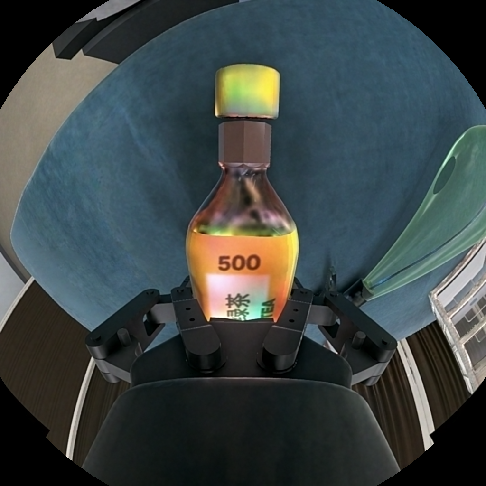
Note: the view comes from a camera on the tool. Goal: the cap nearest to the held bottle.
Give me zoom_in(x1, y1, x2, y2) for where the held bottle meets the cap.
zoom_in(170, 50, 390, 270)
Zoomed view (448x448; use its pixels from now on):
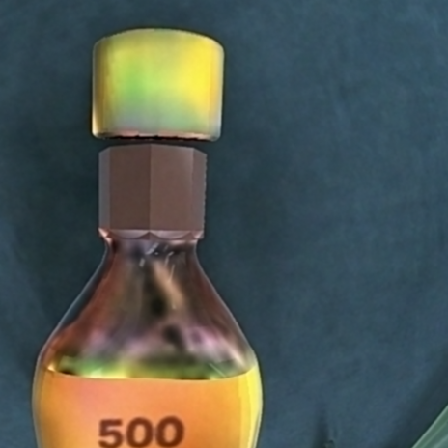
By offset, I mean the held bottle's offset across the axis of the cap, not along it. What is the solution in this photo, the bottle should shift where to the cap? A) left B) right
B
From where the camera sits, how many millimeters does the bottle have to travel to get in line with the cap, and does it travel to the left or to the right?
0.9 mm, to the right
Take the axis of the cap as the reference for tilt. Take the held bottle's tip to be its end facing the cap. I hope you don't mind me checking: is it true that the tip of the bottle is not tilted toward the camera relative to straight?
Yes
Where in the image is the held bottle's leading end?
[152, 152]
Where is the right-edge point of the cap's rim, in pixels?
[211, 140]
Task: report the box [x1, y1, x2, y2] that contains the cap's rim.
[100, 135, 212, 141]
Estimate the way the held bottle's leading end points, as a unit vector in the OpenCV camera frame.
[0.02, -0.89, -0.46]
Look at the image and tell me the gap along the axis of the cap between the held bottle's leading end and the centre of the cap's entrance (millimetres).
4.0 mm
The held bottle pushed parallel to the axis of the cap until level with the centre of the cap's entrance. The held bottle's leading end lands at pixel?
[152, 137]
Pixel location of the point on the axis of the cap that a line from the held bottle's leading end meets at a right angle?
[155, 152]
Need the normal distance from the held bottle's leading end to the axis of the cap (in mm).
2.0 mm
